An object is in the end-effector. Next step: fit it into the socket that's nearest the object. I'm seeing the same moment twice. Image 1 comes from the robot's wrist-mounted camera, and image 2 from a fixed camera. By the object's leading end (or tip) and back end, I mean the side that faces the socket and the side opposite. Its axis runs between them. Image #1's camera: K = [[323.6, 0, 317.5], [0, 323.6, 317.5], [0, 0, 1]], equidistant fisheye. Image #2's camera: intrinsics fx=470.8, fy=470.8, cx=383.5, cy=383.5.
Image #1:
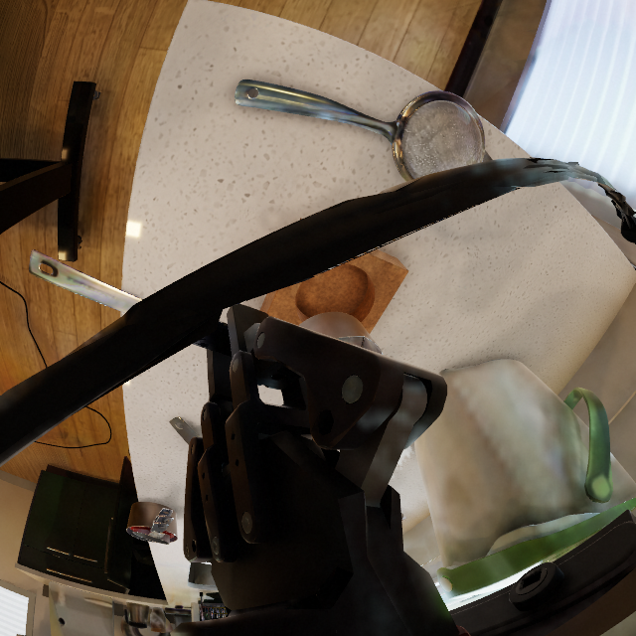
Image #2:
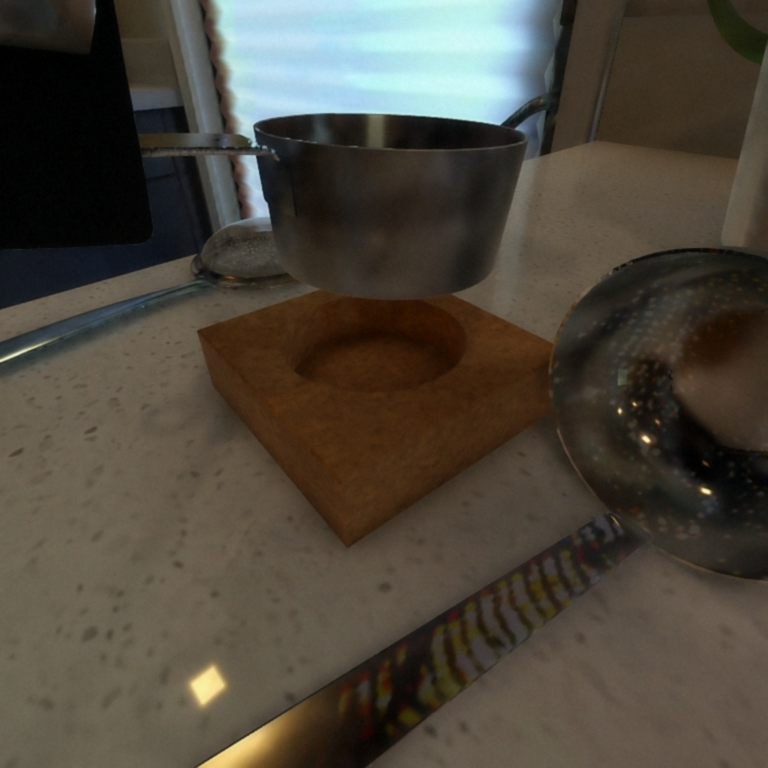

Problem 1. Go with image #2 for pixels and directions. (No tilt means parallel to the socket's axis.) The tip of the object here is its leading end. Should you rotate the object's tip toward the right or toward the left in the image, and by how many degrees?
Toward the right, 2.8°
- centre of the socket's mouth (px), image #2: (373, 336)
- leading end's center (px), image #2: (386, 257)
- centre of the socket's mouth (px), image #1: (335, 300)
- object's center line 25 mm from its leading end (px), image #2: (390, 141)
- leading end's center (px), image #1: (326, 344)
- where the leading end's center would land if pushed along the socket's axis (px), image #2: (387, 366)
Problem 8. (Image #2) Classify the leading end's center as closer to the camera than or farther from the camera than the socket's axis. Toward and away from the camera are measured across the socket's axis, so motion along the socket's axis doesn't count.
closer
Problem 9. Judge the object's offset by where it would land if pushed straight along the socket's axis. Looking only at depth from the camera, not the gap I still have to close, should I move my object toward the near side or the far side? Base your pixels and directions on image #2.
Toward the far side.
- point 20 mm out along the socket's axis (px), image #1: (342, 317)
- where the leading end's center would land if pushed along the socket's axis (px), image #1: (317, 316)
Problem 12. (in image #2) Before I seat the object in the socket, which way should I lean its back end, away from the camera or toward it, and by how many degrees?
Toward the camera, by 2.1 degrees.
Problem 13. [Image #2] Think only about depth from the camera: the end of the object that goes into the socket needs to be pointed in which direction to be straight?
Away from the camera
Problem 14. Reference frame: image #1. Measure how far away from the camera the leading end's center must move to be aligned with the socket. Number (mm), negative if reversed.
-6.7
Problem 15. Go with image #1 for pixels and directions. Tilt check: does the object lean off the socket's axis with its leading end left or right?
left
